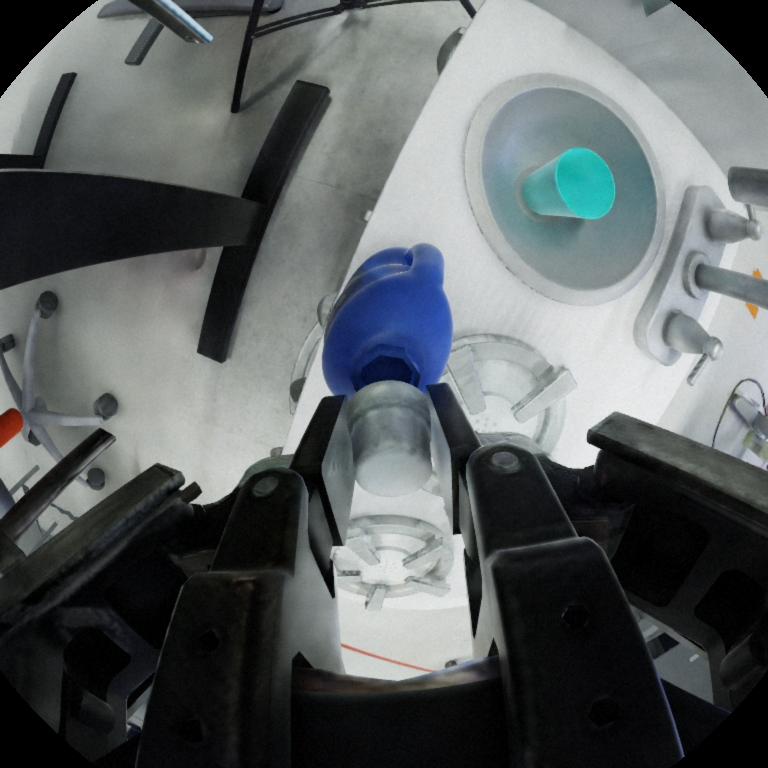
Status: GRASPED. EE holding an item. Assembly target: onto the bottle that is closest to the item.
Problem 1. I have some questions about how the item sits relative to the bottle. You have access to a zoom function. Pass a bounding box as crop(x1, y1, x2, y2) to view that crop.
crop(250, 310, 480, 540)
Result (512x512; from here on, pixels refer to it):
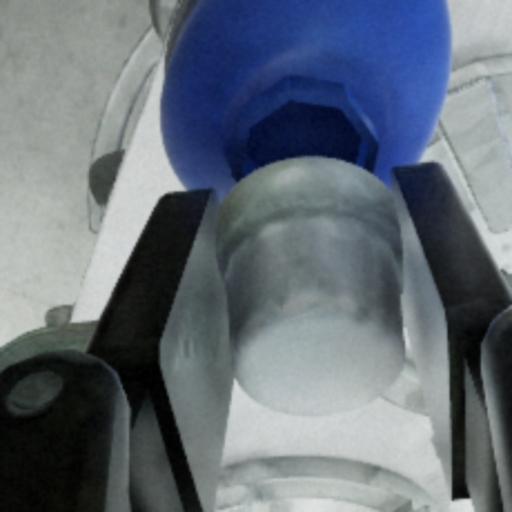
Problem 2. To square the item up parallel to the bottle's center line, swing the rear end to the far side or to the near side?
Near side
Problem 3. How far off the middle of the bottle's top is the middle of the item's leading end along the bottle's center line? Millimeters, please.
3 mm
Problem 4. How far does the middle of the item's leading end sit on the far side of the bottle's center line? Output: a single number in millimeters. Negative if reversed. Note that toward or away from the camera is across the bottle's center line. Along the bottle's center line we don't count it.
+9
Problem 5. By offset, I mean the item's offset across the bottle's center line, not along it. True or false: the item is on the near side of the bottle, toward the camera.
False
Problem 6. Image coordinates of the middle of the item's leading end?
[308, 231]
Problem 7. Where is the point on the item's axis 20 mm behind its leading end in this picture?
[317, 345]
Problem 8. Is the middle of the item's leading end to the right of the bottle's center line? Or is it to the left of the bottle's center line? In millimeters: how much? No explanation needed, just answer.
0 mm
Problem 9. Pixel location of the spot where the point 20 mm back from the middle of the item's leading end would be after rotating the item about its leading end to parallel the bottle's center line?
[311, 321]
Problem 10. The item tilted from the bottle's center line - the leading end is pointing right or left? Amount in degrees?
Left, 2°
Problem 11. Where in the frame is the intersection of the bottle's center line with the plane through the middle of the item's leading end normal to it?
[305, 170]
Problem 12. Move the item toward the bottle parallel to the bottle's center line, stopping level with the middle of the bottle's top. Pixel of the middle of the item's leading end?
[307, 220]
